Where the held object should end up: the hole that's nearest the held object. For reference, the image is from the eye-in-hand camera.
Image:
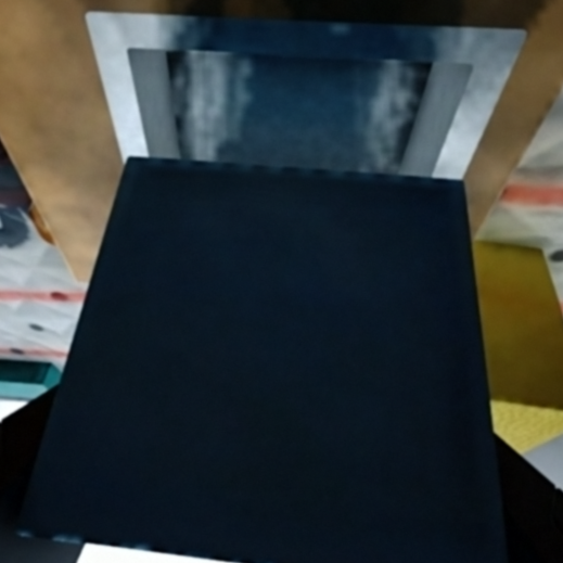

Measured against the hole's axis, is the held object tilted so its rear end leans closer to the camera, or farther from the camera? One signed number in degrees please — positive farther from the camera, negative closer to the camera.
+10
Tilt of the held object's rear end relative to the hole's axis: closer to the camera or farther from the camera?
farther
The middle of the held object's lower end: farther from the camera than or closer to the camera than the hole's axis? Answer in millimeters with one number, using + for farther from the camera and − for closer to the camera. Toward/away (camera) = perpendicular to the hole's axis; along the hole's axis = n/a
+11.9
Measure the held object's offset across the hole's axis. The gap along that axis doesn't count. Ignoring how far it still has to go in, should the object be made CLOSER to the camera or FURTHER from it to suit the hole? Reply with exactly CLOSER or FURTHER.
CLOSER
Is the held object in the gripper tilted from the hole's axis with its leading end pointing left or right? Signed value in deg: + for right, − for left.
0
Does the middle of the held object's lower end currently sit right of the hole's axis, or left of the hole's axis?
right
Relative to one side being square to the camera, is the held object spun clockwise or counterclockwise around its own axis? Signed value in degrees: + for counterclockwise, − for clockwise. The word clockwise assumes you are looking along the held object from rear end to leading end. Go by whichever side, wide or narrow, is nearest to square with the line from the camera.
0
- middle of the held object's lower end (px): (282, 246)
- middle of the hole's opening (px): (284, 183)
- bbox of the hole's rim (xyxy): [121, 47, 476, 273]
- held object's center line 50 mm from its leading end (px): (260, 484)
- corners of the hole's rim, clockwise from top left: (121, 47), (476, 63), (393, 273), (169, 255)
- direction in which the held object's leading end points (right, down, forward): [0.12, -0.87, 0.47]
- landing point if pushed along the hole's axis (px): (284, 218)
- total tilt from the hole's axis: 10°
